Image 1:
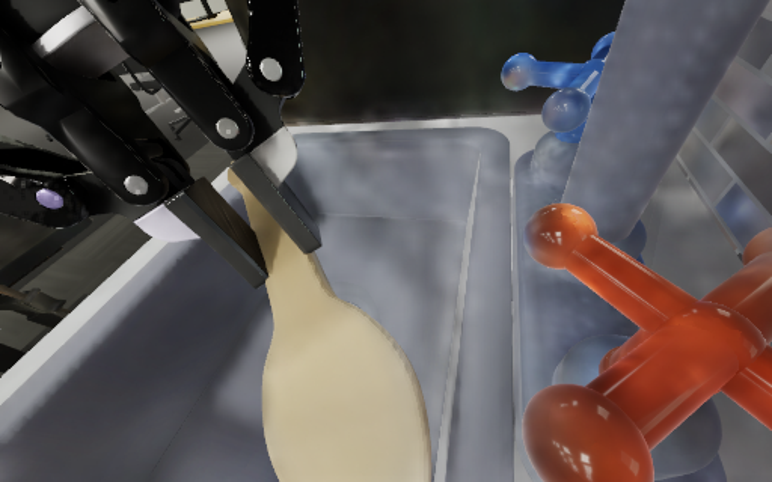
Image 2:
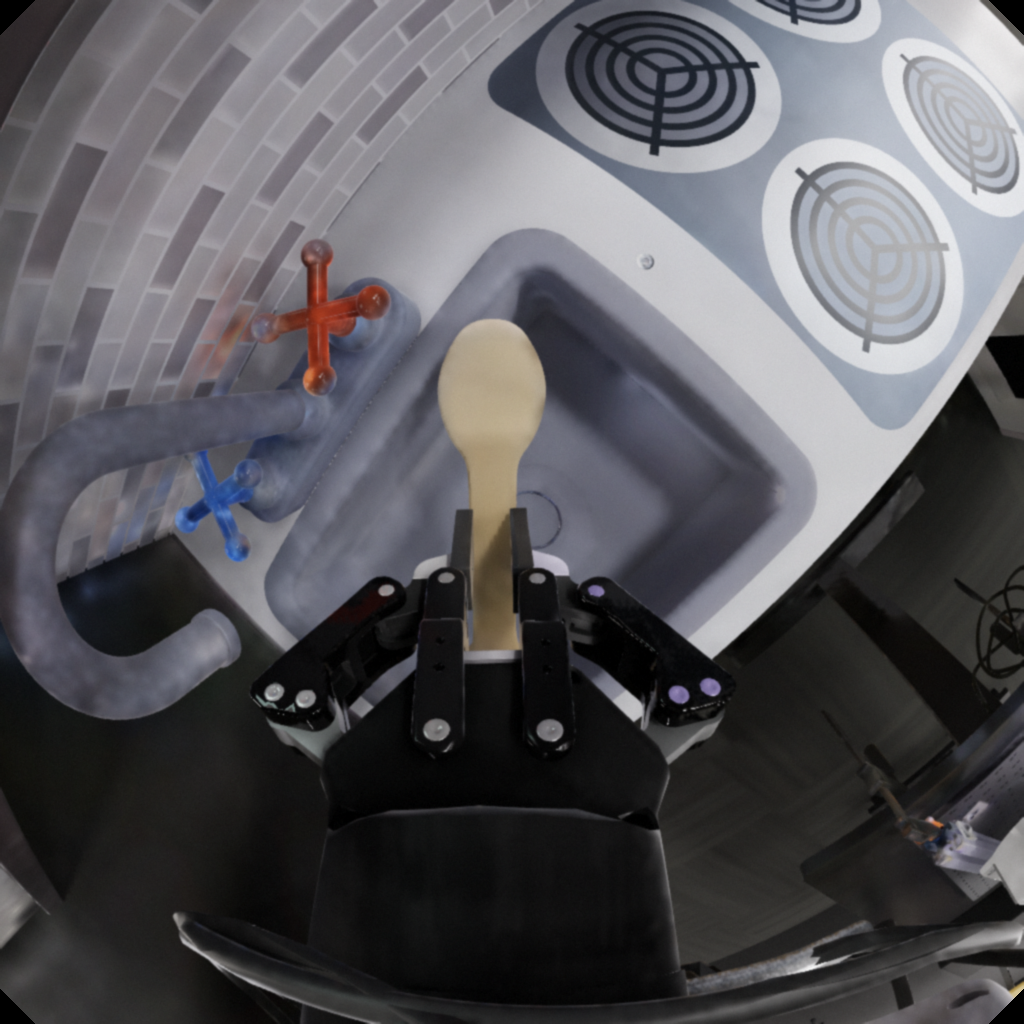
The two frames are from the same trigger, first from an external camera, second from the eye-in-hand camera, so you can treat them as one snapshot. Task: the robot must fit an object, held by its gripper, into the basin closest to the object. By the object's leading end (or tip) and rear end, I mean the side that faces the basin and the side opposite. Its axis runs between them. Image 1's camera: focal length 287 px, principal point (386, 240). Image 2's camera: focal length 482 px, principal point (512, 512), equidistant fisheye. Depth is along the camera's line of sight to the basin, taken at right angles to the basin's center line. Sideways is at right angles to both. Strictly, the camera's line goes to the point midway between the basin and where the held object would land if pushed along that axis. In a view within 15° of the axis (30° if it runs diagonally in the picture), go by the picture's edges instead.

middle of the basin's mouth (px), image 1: (304, 258)
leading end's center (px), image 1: (293, 275)
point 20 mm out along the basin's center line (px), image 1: (287, 229)
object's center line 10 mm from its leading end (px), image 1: (277, 263)
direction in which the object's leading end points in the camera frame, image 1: [0.30, 0.49, 0.82]
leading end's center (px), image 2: (499, 513)
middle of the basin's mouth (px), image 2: (501, 556)
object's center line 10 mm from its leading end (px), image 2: (498, 516)
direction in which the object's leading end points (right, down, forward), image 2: [-0.02, -0.12, 0.99]
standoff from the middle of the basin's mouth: 17.7 mm
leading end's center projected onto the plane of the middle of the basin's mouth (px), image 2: (507, 503)
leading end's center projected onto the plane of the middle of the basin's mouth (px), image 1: (310, 299)
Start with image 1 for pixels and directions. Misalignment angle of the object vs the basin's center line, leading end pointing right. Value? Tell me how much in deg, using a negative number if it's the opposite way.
13
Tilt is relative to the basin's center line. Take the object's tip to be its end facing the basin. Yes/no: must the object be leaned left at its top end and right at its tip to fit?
no
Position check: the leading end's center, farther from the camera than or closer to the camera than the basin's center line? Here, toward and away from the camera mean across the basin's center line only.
closer
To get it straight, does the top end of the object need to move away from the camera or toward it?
Away
